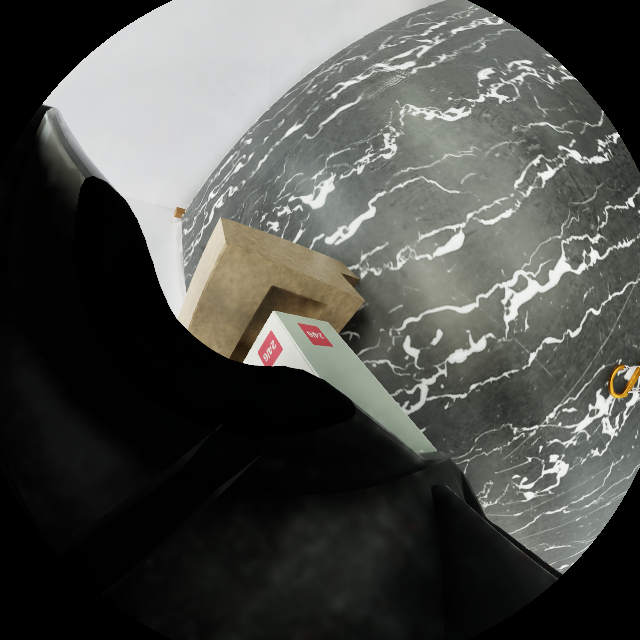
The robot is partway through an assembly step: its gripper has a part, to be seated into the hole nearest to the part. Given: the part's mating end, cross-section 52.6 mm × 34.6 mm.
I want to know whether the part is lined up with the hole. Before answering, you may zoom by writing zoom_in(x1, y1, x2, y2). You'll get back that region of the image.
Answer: zoom_in(150, 210, 370, 430)
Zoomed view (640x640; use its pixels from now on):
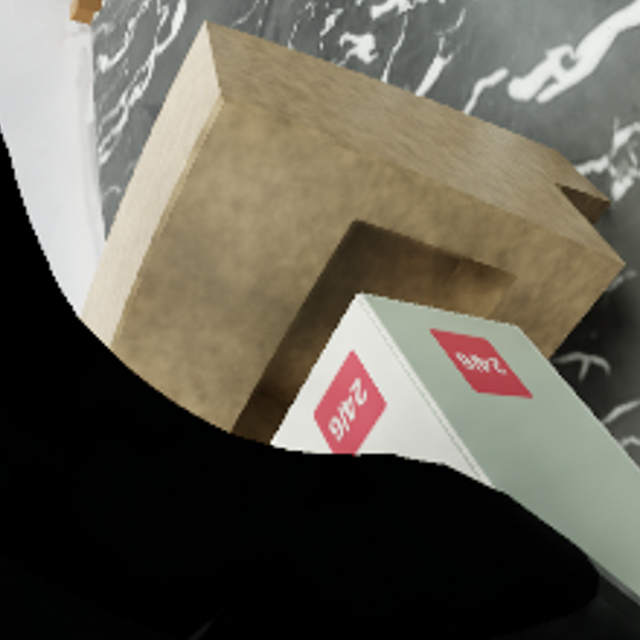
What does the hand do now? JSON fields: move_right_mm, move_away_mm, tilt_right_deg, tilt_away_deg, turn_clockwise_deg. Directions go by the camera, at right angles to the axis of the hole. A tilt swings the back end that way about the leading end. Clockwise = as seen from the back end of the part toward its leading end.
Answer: {"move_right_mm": 4.2, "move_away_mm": -0.3, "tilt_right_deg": -7, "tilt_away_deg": -2, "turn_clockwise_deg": -1}
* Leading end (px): [366, 430]
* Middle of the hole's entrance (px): [365, 363]
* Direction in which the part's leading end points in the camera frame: [-0.52, -0.62, 0.59]
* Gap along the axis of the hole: 1.39 cm
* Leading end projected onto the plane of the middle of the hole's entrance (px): [344, 373]
